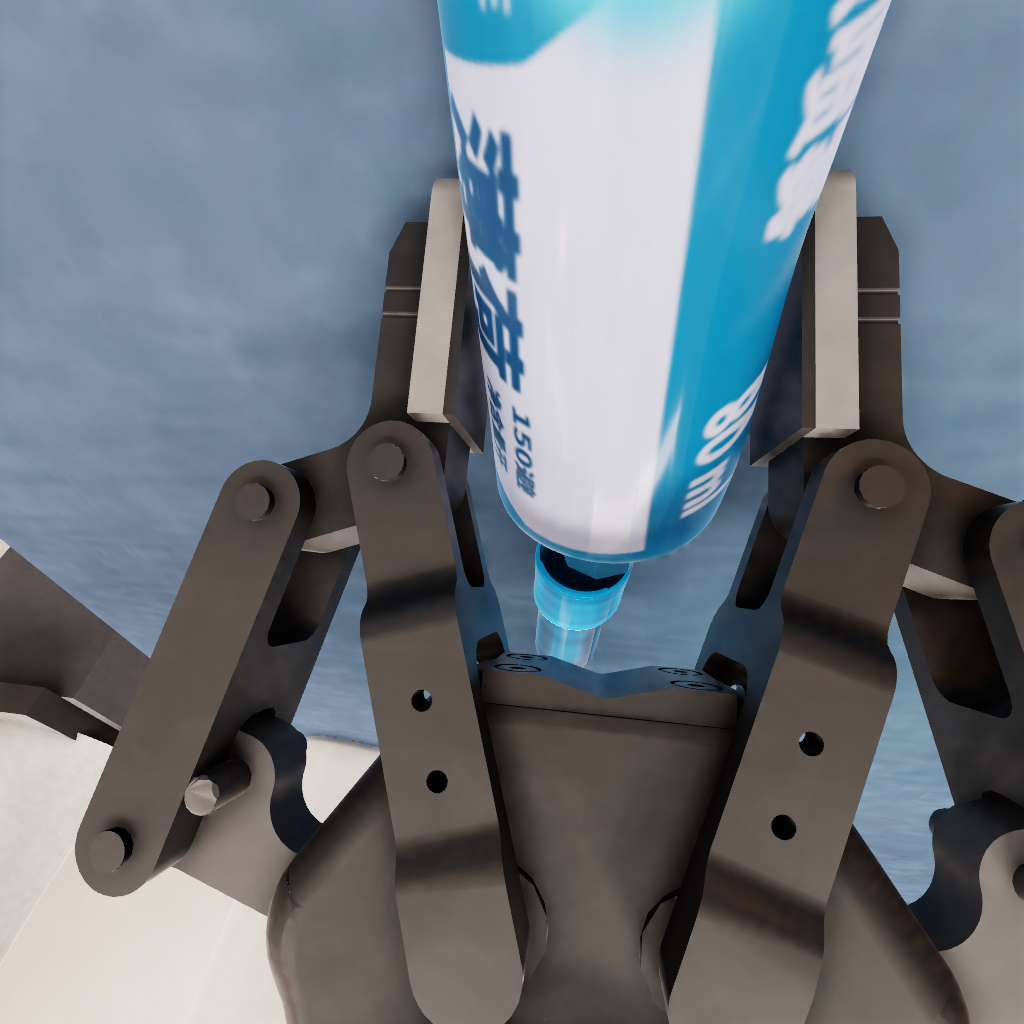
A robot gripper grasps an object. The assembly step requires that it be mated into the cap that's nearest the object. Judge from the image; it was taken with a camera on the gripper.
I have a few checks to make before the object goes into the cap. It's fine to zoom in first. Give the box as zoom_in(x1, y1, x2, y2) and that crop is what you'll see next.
zoom_in(450, 340, 760, 650)
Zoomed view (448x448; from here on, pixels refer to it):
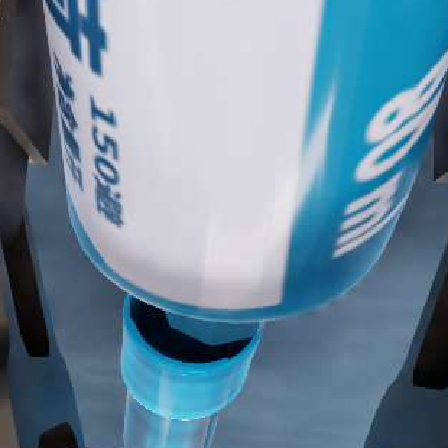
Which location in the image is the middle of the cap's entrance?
[194, 308]
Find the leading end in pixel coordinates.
[215, 297]
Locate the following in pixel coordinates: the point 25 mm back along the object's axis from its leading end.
[226, 189]
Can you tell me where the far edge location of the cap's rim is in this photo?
[205, 261]
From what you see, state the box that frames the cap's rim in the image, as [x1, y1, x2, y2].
[131, 260, 257, 361]
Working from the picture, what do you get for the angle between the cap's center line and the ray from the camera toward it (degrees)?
36 deg
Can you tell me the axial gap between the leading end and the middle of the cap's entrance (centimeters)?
0.13 cm
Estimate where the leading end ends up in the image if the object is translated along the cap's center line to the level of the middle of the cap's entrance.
[214, 302]
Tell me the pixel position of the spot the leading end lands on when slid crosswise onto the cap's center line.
[195, 304]
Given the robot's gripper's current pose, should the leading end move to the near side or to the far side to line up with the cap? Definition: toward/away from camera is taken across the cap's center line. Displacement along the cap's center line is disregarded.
Near side
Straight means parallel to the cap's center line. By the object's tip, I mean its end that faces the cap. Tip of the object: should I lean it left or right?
Left.
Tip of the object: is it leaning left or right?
Right.
